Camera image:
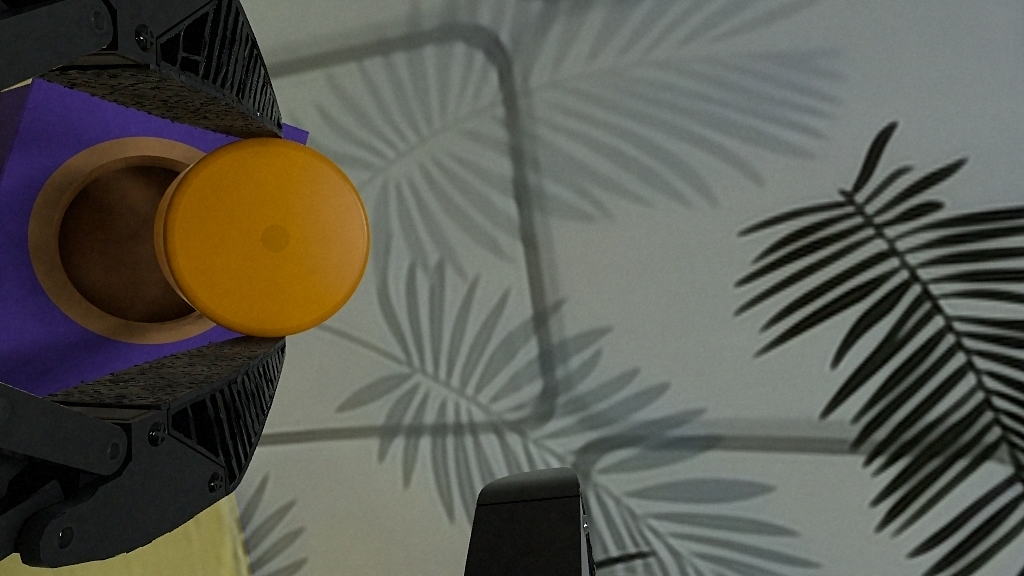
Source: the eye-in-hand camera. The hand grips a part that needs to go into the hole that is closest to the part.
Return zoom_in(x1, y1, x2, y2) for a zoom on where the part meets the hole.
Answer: zoom_in(0, 6, 570, 576)
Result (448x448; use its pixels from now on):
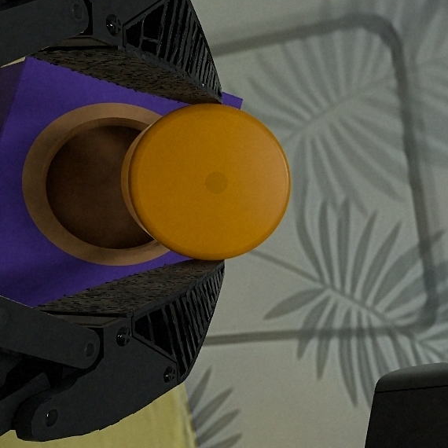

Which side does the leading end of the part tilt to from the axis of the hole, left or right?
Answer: Left

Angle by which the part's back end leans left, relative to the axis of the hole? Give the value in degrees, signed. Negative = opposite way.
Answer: -2

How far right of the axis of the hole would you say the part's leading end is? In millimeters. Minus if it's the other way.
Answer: 26.1

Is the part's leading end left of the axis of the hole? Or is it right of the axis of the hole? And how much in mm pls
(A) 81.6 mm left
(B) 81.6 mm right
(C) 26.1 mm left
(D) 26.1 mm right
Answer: D

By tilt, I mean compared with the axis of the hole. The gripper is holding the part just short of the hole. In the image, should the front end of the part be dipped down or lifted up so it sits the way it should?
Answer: down

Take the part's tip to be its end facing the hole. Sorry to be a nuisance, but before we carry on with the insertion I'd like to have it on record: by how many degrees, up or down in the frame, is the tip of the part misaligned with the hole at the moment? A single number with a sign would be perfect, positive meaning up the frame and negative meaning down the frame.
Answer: +4°

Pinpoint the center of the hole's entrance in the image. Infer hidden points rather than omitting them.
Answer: (120, 184)

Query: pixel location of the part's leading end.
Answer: (196, 181)

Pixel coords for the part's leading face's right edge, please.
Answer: (262, 184)

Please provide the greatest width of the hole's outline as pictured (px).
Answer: 151

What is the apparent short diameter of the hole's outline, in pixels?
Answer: 133

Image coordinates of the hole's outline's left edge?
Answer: (40, 181)

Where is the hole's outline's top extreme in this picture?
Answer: (120, 117)

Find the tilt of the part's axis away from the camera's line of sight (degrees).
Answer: 10

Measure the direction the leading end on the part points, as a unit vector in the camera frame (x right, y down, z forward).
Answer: [-0.52, -0.07, 0.85]

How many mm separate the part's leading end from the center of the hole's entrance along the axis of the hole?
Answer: Unclear from nearly end-on: probably 6 to 33 mm. A side view would help.

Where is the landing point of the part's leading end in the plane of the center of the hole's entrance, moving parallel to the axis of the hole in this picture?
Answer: (186, 185)
